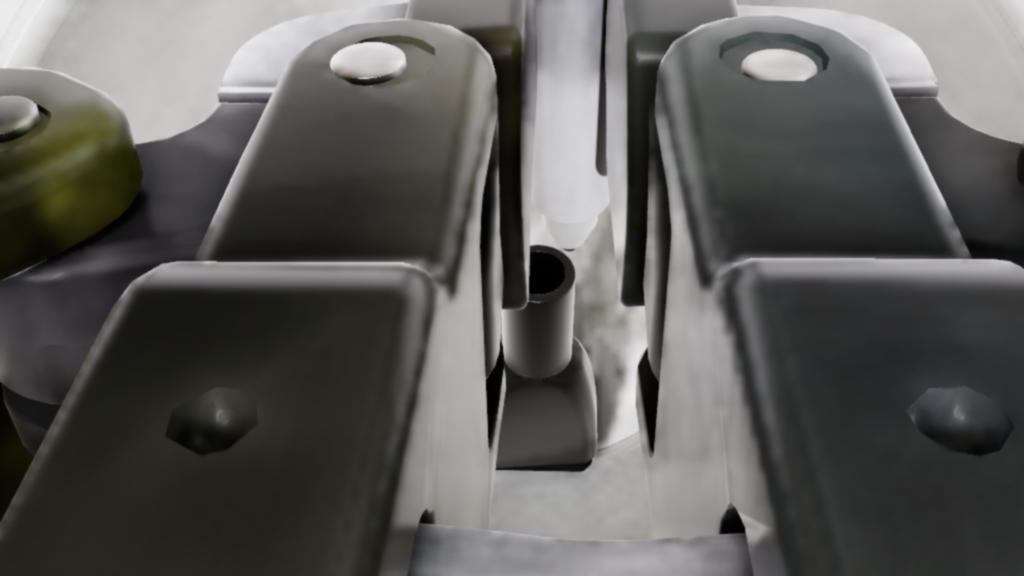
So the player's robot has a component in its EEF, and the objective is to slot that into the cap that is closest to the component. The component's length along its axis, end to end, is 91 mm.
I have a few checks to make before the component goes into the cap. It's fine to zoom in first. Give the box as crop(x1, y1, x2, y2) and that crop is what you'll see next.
crop(390, 80, 740, 430)
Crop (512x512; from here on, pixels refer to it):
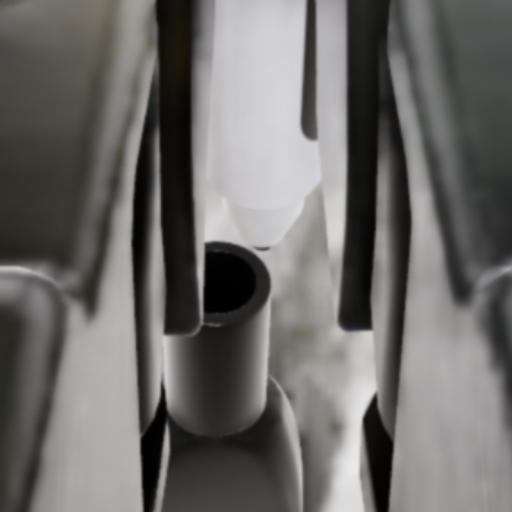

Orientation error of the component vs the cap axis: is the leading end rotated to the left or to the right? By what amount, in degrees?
0.9° right

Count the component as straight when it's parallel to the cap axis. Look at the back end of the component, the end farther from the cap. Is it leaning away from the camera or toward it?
Toward it

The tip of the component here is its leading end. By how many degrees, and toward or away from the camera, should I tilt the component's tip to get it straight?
12.2 degrees, toward the camera.

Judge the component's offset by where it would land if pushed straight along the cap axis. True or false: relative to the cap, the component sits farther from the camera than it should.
False

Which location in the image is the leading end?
(262, 249)

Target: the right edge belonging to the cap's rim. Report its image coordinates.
(257, 282)

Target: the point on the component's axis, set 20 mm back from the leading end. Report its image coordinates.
(264, 127)

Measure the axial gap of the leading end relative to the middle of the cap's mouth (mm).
8.4

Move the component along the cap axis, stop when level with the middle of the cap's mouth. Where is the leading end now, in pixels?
(259, 308)

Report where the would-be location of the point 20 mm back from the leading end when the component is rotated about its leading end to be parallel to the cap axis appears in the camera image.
(269, 84)

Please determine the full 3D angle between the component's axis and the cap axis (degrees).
12.3
